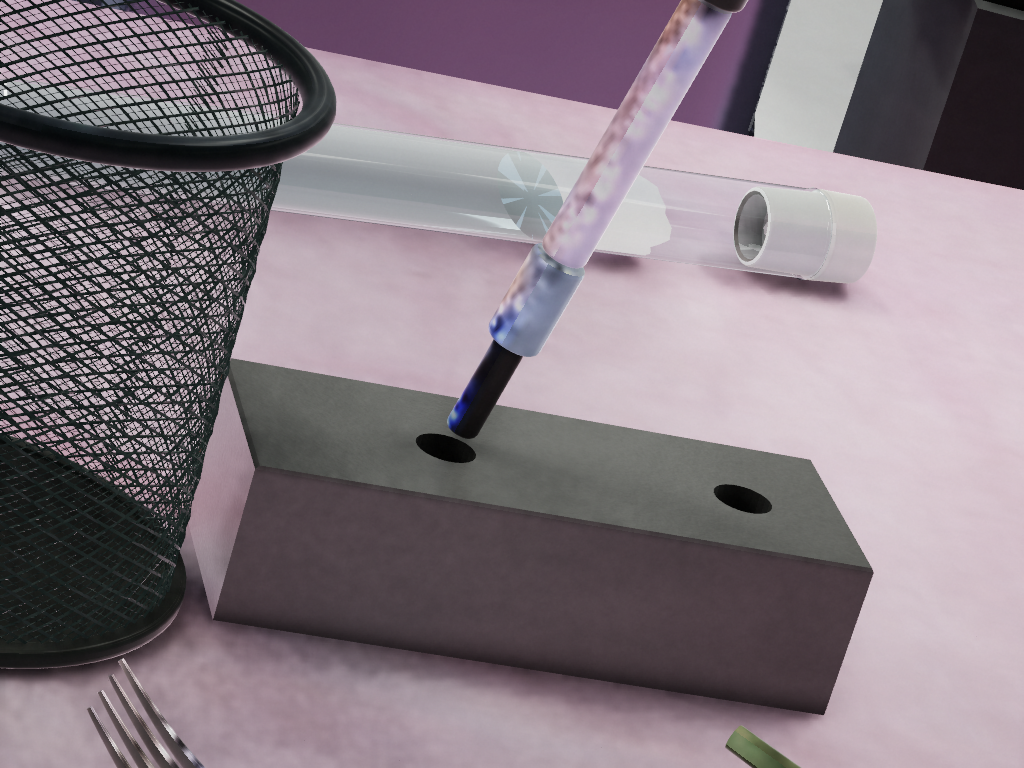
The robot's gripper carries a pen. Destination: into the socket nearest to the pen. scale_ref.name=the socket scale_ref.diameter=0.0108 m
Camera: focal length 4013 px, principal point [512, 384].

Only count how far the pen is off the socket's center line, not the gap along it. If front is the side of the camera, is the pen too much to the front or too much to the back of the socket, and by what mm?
Too much to the back, 4 mm.
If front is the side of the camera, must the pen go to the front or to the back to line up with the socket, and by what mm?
To the front, 4 mm.
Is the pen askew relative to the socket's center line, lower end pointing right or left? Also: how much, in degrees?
Left, 13 deg
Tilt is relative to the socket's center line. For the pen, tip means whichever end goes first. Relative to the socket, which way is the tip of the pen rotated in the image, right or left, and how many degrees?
Left, 13 degrees
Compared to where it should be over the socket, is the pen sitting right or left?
right
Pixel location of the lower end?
[459, 431]
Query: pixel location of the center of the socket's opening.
[445, 448]
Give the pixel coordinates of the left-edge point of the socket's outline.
[415, 439]
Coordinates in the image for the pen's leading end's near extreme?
[457, 437]
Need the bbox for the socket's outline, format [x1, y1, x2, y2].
[415, 433, 476, 463]
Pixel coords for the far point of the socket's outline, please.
[449, 436]
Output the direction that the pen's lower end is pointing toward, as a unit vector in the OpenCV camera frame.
[-0.47, 0.81, 0.36]
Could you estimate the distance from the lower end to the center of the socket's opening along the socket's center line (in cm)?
0.2 cm
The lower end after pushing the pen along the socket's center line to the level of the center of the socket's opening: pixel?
[456, 441]
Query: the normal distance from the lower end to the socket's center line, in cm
0.5 cm
